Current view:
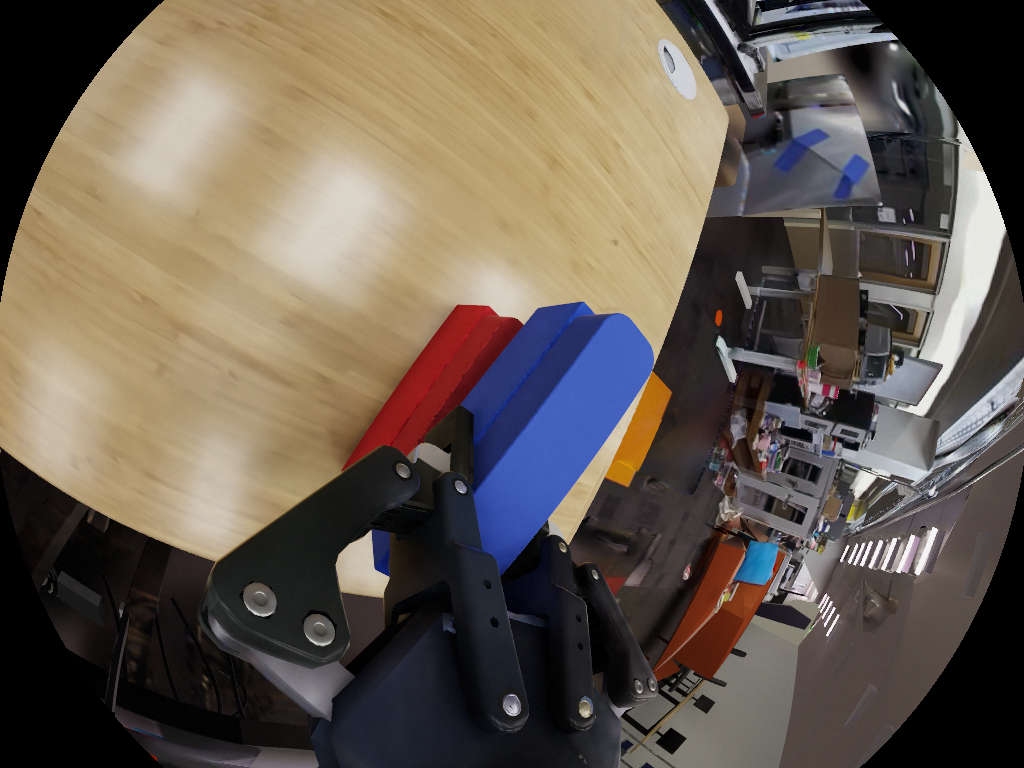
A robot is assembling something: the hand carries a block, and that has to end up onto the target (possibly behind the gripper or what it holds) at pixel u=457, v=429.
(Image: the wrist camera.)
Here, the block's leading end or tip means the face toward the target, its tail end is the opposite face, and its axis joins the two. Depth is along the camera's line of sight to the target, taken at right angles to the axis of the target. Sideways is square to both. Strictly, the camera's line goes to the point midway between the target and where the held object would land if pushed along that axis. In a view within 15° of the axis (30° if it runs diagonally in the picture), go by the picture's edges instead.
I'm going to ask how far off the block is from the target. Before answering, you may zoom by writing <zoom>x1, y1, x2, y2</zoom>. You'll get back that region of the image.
<zoom>240, 140, 640, 540</zoom>
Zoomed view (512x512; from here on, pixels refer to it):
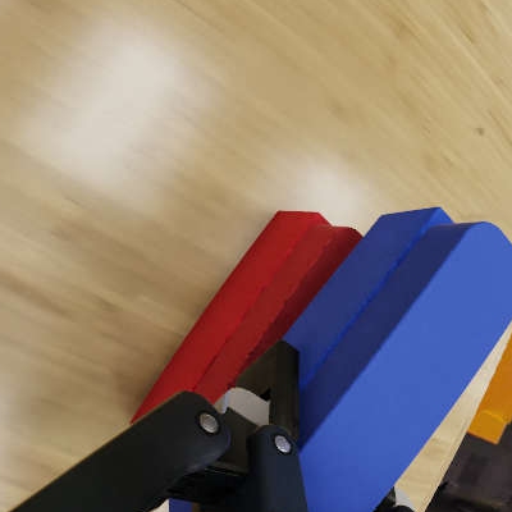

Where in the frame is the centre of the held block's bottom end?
(305, 376)

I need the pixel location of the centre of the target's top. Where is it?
(277, 371)

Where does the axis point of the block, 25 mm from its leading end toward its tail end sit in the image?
(329, 397)

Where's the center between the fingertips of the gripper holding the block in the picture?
(310, 398)

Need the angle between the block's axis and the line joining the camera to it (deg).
23

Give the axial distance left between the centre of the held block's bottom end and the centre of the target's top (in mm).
12.7

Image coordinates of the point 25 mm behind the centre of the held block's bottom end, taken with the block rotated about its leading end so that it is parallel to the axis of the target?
(344, 402)

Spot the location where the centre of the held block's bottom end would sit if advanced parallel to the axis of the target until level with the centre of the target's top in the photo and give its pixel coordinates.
(288, 365)

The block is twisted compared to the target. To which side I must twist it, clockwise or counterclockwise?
Counterclockwise

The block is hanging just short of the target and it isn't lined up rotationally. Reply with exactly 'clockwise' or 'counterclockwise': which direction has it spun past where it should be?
clockwise

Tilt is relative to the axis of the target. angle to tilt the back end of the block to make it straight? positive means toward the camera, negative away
-13°

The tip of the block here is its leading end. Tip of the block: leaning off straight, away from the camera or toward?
Away

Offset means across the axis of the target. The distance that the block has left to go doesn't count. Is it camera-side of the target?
No.

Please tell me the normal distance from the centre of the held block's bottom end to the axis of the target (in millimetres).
4.8

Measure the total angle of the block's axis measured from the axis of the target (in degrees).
14
